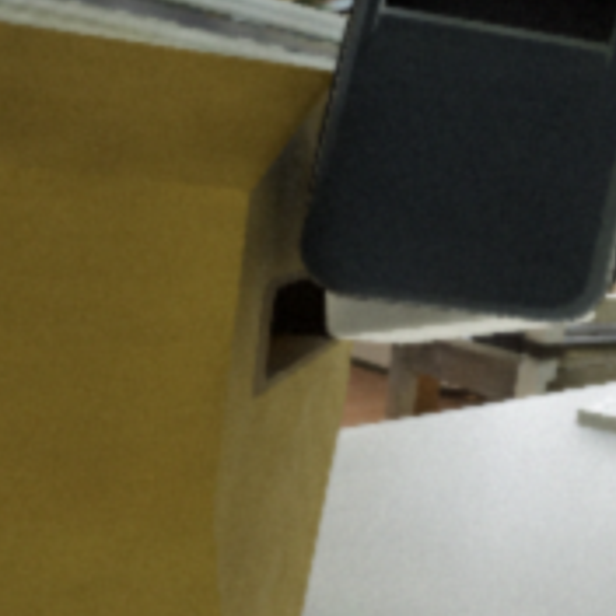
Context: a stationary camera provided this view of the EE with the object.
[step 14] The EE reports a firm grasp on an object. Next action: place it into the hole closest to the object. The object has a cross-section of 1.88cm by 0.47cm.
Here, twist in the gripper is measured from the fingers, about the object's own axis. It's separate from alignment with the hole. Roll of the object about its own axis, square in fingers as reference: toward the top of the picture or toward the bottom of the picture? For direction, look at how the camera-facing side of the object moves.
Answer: Up

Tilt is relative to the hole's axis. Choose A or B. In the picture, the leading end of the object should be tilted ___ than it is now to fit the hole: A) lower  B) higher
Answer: B

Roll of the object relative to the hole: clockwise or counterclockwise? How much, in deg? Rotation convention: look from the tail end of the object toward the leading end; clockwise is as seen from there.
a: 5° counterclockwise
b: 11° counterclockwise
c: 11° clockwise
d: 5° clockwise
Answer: c

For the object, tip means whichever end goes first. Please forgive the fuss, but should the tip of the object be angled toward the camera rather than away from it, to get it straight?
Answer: Yes

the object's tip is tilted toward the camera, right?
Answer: no

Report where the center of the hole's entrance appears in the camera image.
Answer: (310, 315)

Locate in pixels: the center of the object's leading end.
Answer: (363, 314)

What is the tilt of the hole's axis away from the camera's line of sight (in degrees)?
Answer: 77°

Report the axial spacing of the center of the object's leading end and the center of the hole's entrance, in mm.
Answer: 4 mm

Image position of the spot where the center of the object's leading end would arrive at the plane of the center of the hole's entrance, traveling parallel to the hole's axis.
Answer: (310, 311)
